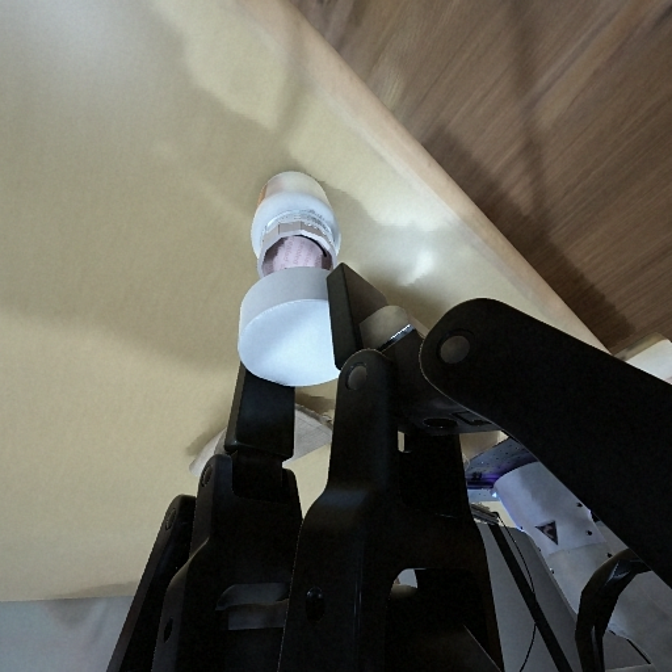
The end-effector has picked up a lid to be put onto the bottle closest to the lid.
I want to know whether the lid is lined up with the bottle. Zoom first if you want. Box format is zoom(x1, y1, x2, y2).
zoom(200, 200, 390, 390)
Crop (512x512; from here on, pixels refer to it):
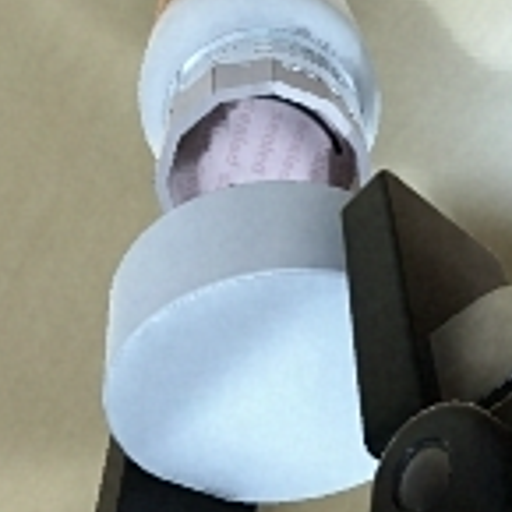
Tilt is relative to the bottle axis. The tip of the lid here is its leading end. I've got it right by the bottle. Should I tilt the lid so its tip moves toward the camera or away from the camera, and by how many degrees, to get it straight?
Tip away from the camera, 8°
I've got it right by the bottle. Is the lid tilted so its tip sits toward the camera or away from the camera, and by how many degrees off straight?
Tip toward the camera, 8°
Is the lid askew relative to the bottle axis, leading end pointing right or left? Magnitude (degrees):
1 deg left
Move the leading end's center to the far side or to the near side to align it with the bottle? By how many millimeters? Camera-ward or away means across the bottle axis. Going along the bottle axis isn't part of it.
0.0 mm
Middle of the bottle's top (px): [267, 191]
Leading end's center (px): [277, 314]
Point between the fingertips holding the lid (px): [290, 340]
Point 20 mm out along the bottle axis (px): [272, 251]
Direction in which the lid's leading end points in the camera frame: [-0.17, -0.73, 0.66]
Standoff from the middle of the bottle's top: 37.1 mm
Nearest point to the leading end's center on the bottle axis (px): [278, 315]
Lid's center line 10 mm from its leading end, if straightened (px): [281, 360]
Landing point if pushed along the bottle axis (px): [266, 191]
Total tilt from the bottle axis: 8 deg
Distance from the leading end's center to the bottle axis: 0.2 mm
